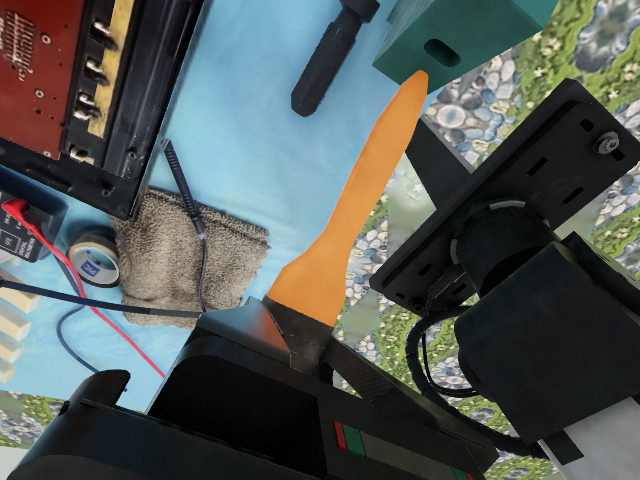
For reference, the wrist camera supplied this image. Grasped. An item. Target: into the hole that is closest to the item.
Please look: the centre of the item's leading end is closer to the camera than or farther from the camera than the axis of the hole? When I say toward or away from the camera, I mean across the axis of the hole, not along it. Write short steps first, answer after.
Leading end at (422, 74), hole at (442, 53)
Gap along the axis ≈ 7.5 mm
Pushed straight in, it lands at (429, 59)
Its miss has a component of 11.0 px farther from the camera
Scale that way ≈ 1.56 px/mm
Offset = 11.0 / 1.56 = 7.1 mm
So: Farther
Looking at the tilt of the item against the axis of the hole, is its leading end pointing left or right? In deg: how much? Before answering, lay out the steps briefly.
Leading end at (422, 74)
50 mm back along its center line: (370, 175)
If it were straight, that would be at (369, 176)
The difference has a component of 0.0 px left
At about 2.31 px/mm, that's 0.0 / 2.31 = 0.0 mm
Its back end leans asin(0.0 / 50) = 0° that way
So: 0 degrees
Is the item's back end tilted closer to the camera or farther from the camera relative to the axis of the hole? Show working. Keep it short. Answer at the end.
If it were straight, the item would be seen about 59° from end-on
It's seen about 57° from end-on
Its back end leans 59 - 57 = 2° closer to the camera, so its leading end points farther from the camera
So: Closer
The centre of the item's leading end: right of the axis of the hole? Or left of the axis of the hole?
Left
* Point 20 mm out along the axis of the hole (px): (420, 96)
